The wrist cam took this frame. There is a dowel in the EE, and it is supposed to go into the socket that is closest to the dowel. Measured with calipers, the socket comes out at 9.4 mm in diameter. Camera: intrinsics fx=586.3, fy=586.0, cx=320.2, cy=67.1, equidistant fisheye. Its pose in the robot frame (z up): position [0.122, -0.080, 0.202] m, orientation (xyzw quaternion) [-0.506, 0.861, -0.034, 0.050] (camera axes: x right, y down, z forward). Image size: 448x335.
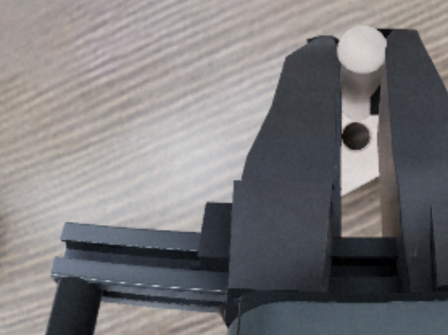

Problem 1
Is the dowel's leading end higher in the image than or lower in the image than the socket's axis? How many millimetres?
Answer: Higher, 9 mm

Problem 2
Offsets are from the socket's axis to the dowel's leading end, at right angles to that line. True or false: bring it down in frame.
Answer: True

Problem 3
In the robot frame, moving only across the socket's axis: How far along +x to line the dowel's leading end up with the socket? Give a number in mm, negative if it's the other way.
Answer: -7

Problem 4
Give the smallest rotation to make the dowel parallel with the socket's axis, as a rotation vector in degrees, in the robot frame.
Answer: [-5, -8, 0]

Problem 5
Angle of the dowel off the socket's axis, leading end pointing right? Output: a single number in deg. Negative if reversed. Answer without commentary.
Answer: 0

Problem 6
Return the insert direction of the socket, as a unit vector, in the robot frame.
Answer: [0.00, 0.00, -1.00]

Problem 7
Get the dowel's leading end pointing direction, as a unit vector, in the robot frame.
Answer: [-0.14, 0.08, -0.99]

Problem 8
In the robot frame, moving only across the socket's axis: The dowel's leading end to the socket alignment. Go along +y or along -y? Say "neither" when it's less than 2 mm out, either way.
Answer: +y

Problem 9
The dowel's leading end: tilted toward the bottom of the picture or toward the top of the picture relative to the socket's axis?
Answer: Down
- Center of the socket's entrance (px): [356, 136]
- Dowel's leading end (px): [357, 104]
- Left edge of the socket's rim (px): [340, 136]
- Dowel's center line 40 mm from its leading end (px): [360, 60]
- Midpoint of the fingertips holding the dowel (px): [360, 78]
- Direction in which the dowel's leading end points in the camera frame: [0.05, 0.27, 0.96]
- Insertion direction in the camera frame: [0.05, 0.11, 0.99]
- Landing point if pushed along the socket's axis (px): [356, 109]
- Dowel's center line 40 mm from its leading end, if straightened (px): [360, 94]
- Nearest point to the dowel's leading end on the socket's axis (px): [357, 137]
